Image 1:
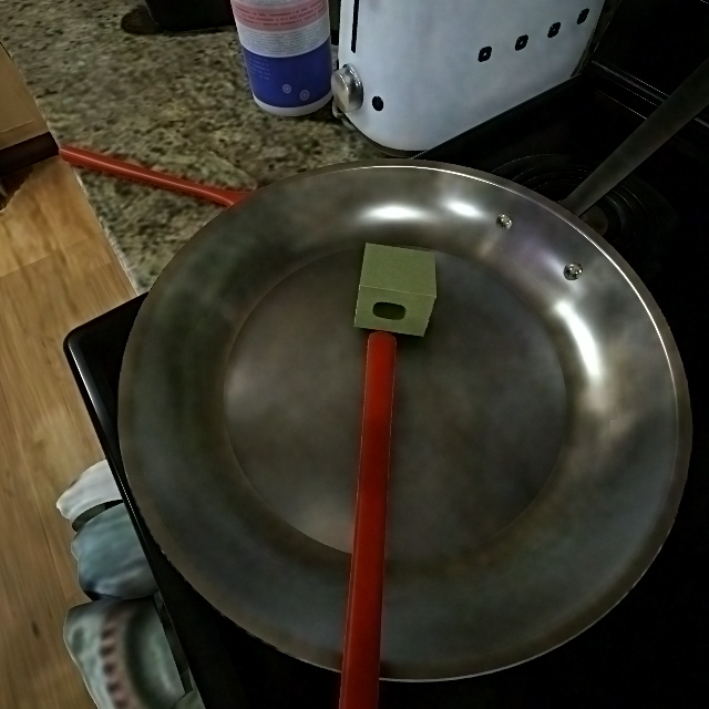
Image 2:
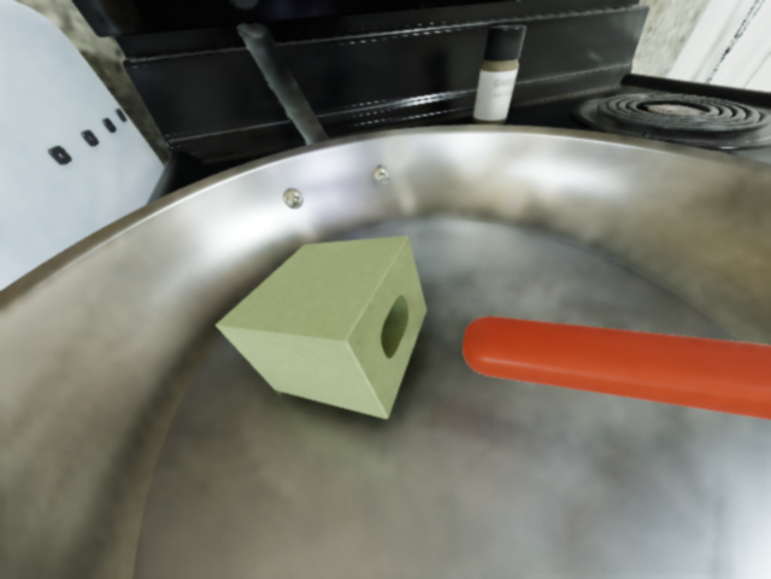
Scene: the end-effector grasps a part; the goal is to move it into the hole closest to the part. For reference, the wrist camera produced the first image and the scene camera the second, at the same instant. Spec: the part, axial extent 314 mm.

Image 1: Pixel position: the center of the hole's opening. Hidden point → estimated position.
x=389, y=311

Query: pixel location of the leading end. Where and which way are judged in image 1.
x=382, y=334

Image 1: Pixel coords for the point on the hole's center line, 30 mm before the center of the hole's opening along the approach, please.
x=386, y=345

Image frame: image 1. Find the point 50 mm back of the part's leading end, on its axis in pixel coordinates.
x=377, y=406

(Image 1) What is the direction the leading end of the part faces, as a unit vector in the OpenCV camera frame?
[0.09, -0.78, 0.62]

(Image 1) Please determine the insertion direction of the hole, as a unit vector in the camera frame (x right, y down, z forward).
[0.10, -0.73, 0.68]

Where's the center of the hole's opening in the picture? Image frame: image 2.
x=396, y=325

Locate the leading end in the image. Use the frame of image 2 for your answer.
x=464, y=341

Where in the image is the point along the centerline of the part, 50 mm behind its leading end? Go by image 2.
x=737, y=376

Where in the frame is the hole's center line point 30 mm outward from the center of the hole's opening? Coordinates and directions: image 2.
x=503, y=333

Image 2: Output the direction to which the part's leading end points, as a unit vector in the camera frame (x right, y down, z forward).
[-0.92, -0.06, 0.39]

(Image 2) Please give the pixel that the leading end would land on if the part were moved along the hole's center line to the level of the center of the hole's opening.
x=393, y=334

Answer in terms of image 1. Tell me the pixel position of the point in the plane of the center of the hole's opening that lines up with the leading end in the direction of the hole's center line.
x=384, y=311

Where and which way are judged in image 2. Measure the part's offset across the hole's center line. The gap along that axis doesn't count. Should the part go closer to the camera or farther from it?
Farther

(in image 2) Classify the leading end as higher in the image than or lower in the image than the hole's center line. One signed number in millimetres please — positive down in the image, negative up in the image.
2.8

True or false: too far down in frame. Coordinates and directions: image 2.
True

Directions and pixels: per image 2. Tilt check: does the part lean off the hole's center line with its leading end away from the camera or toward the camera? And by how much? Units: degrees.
Toward, 4 degrees

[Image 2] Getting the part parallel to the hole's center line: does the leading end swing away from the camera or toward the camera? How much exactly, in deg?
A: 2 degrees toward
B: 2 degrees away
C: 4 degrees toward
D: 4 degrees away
D
